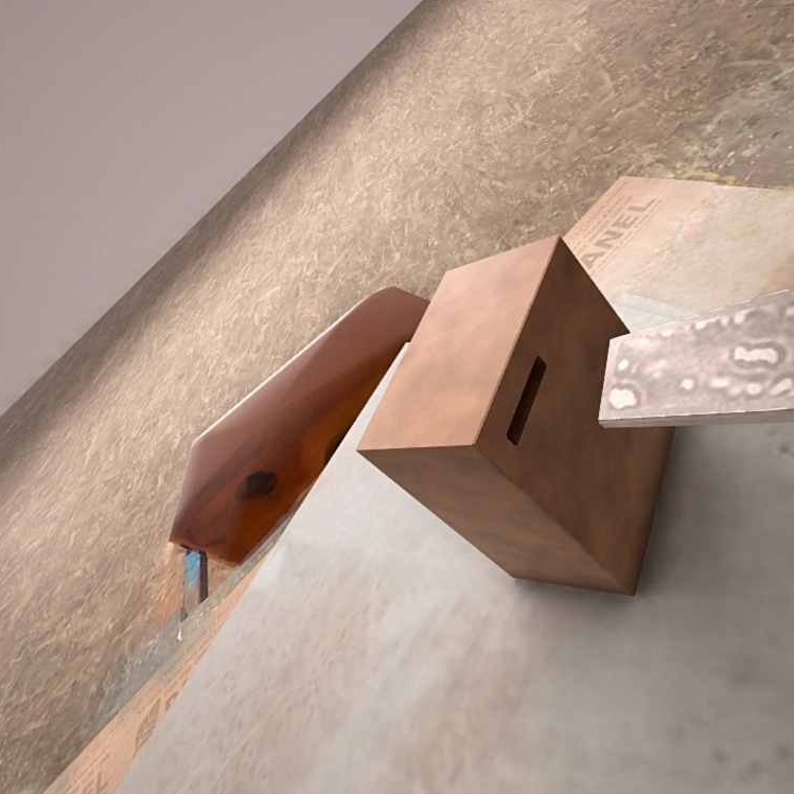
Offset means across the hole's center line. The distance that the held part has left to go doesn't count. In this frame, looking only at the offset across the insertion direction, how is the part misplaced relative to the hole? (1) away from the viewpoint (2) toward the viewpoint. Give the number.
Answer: 1

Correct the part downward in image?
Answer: Yes

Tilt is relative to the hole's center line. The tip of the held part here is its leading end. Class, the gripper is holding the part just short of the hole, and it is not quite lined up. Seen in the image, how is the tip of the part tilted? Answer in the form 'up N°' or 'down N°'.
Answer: down 2°

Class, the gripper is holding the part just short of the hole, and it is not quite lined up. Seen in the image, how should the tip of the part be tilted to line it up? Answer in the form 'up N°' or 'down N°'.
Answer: up 2°

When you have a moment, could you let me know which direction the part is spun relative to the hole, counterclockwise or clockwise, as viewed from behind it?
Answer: Counterclockwise
